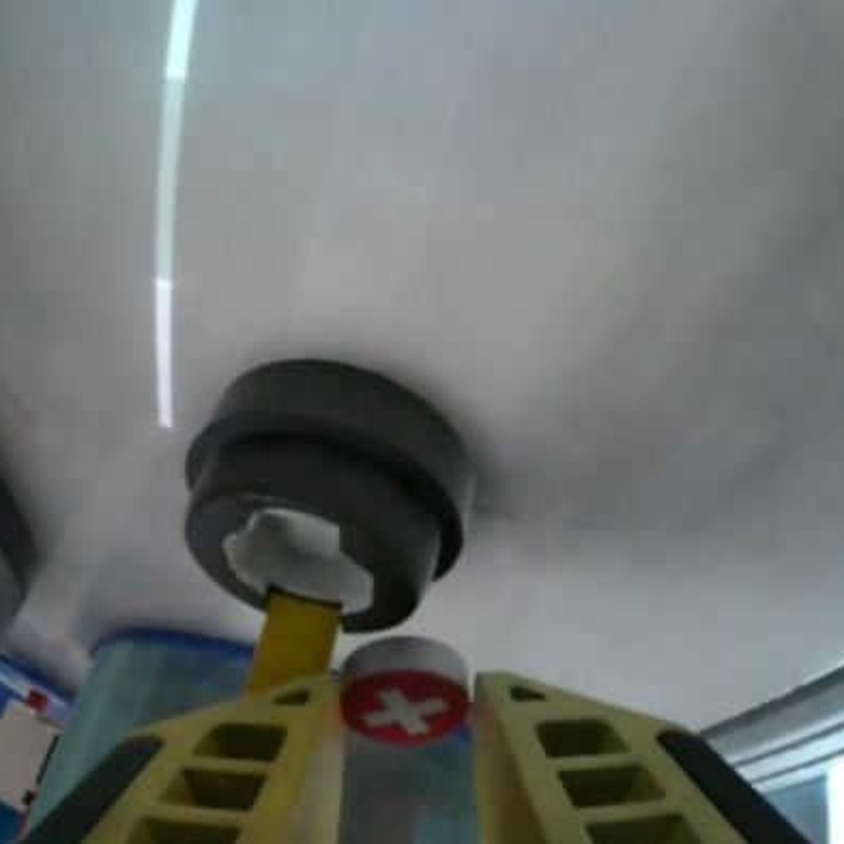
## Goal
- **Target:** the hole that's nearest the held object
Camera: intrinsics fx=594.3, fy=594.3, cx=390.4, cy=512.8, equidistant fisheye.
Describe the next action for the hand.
Swing the held object's tail end 9° left and 17° to the far side, pivoting on its leading end. Shift the held object 22 mm left and 10 mm to the near side. Then guide it straight in.
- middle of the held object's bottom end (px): (404, 674)
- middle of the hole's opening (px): (295, 570)
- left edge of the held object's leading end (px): (341, 664)
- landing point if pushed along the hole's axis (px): (413, 633)
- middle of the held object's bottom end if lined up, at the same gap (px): (280, 612)
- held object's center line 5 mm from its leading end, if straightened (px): (397, 700)
